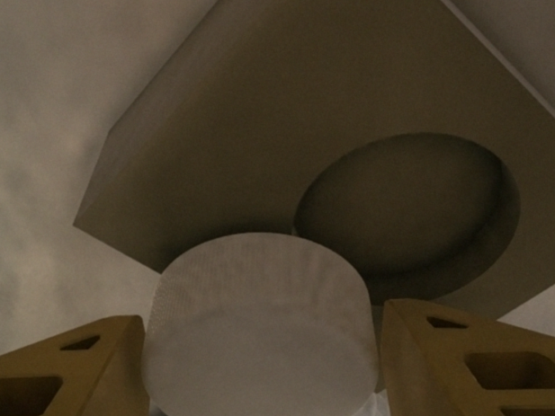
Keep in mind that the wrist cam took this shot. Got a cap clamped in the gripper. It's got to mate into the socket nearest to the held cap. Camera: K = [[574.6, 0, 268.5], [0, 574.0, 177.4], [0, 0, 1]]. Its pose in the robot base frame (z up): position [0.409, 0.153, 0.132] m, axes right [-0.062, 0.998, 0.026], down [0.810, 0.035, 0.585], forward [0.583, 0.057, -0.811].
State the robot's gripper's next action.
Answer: Shift the cap 25.4 mm right and 8.2 mm toward the camera. Then slide it straight in.

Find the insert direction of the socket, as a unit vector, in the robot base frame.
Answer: [0.00, 0.00, -1.00]

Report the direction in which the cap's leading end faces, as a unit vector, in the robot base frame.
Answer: [-0.02, 0.03, -1.00]

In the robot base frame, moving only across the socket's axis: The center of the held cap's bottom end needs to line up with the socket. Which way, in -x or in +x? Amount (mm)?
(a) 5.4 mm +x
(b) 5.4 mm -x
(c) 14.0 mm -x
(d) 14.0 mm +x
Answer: c

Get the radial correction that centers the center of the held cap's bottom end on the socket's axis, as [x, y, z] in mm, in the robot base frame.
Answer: [-14.0, 22.7, 0.0]

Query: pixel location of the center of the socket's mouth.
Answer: (404, 229)

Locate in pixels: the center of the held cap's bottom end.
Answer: (261, 311)

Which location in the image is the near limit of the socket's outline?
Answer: (399, 134)

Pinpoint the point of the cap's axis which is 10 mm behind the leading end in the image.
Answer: (260, 363)

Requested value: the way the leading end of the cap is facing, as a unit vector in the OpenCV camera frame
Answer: [0.00, -0.60, 0.80]

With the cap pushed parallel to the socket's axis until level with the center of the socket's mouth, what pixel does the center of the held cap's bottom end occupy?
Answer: (260, 286)

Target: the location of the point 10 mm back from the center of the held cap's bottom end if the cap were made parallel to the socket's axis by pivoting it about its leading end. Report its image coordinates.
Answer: (262, 362)
